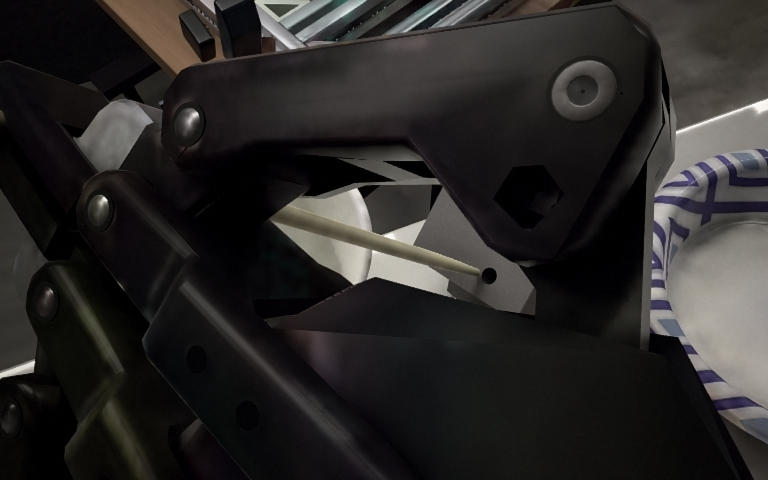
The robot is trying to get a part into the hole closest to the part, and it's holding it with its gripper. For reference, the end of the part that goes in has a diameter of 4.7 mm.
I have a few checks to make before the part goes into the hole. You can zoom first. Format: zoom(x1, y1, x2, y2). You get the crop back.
zoom(430, 230, 530, 330)
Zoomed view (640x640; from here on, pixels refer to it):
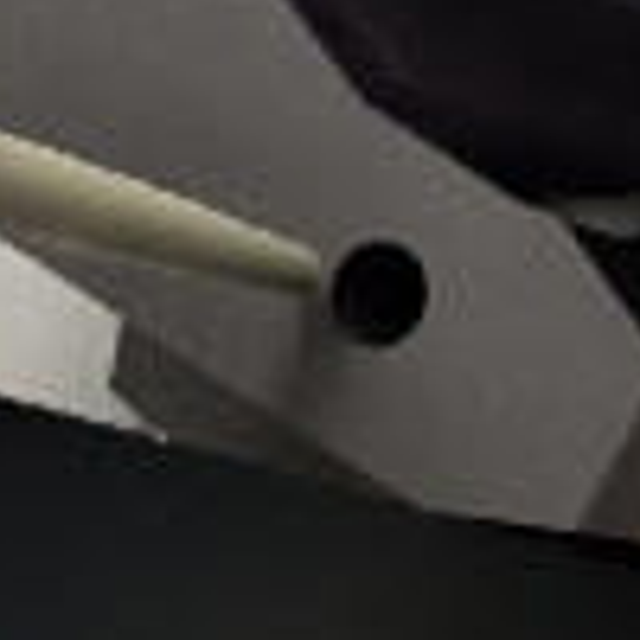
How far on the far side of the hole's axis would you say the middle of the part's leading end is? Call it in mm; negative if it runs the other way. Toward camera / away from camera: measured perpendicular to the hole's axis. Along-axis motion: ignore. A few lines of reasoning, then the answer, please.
Leading end at [304, 273], hole at [377, 294]
Gap along the axis ≈ 2.1 mm
Pushed straight in, it lands at [320, 278]
Its miss has a component of 59.2 px farther from the camera
Scale that way ≈ 14.82 px/mm
Offset = 59.2 / 14.82 = 4.0 mm
So: +4.0
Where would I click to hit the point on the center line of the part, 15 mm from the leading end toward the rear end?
[177, 234]
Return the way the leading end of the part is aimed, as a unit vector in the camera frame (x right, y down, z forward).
[0.60, 0.19, 0.78]
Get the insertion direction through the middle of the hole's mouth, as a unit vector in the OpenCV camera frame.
[0.60, 0.18, 0.78]
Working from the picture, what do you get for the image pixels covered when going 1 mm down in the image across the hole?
16.7
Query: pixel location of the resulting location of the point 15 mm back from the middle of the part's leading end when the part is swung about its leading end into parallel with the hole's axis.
[179, 236]
